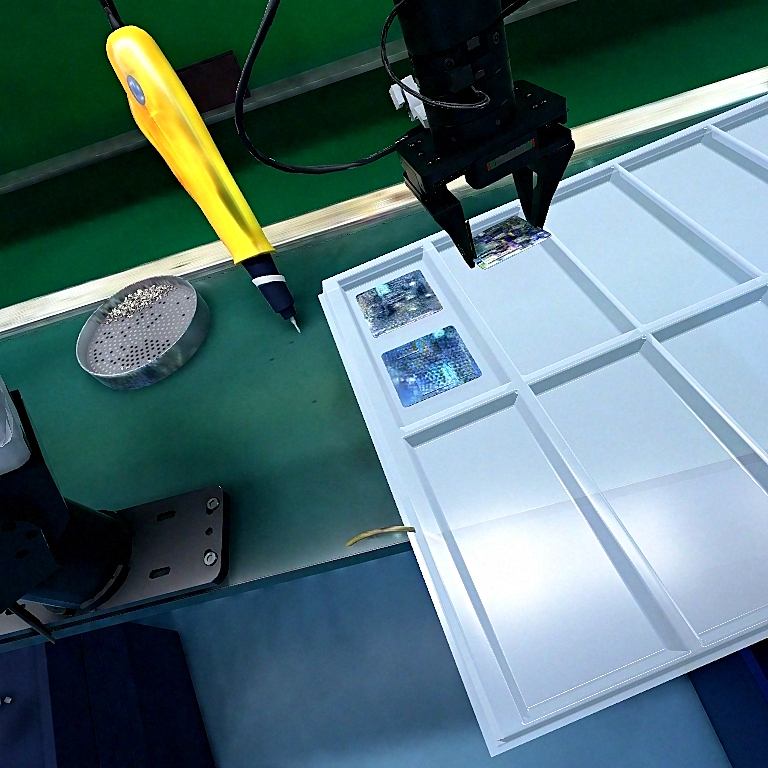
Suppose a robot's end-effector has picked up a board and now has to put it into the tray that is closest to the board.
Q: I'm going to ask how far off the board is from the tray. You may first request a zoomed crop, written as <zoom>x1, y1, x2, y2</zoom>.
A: <zoom>330, 50, 710, 430</zoom>
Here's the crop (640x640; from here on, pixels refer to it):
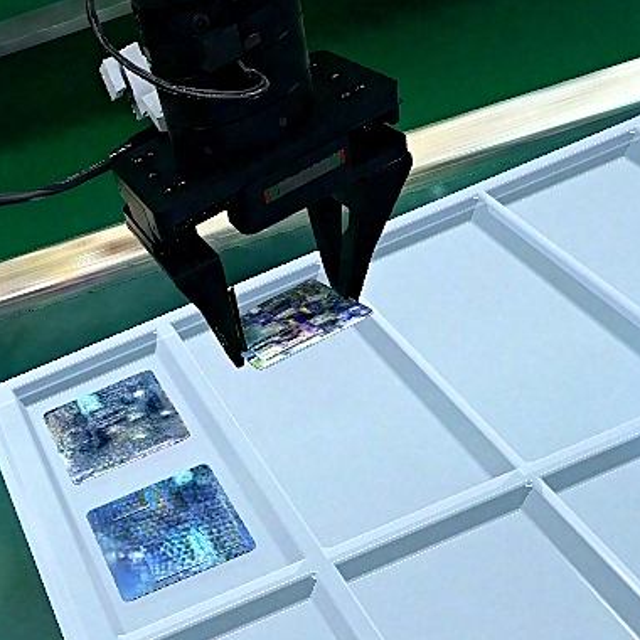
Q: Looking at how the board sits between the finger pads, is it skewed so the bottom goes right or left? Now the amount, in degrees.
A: Hard to tell from this view: probably between 48° left and 23° right. A closer look or another angle would help.
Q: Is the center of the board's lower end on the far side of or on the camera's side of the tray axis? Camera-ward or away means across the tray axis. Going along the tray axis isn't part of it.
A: far side
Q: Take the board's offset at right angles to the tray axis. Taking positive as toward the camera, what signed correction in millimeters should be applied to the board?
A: +23.2 mm
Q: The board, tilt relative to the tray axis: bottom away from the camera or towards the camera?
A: towards
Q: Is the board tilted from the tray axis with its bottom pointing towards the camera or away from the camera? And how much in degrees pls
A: 15° towards
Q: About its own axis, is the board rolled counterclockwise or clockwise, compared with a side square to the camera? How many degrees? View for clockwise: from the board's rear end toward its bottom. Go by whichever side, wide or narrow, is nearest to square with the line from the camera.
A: 18° counterclockwise
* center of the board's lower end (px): (287, 322)
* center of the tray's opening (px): (321, 385)
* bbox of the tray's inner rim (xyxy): [169, 259, 520, 550]
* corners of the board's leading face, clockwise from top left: (211, 330), (312, 279), (376, 313), (259, 371)
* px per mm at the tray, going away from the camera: 1.5
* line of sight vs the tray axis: 45°
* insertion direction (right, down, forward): [0.22, 0.54, 0.81]
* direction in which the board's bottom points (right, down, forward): [0.40, 0.72, 0.56]
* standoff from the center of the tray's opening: 20.7 mm
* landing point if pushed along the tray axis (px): (288, 354)
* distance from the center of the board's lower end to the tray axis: 28.1 mm
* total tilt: 20°
